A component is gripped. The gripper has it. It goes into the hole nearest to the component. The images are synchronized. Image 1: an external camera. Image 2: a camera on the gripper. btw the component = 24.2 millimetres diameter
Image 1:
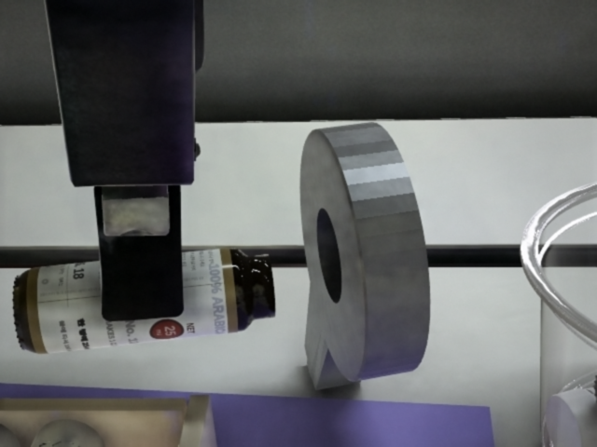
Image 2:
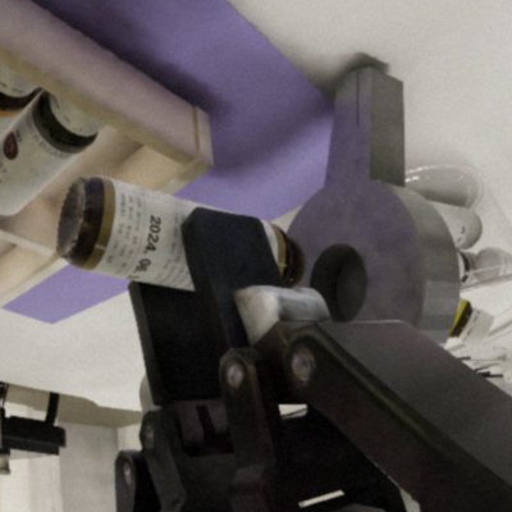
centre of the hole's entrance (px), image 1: [328, 255]
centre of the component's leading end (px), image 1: [271, 285]
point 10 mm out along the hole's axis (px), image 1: [295, 260]
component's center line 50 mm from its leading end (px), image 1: [94, 304]
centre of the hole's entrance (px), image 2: [336, 285]
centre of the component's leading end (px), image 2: [286, 265]
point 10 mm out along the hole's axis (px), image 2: [312, 282]
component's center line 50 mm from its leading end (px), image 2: [141, 235]
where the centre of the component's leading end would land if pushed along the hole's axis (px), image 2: [329, 270]
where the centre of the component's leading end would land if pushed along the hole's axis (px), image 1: [330, 276]

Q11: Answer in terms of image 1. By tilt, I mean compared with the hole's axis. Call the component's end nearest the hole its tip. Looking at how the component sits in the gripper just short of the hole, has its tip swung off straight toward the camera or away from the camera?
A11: Its tip has swung 3° toward the camera.

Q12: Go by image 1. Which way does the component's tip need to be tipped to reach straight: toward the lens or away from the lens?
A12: Away from the lens, by 3°.

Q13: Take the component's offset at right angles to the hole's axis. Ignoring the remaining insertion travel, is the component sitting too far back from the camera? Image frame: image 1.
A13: Yes.

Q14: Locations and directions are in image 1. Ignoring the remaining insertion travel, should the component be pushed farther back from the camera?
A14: No.

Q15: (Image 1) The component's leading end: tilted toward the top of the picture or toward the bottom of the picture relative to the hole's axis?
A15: down
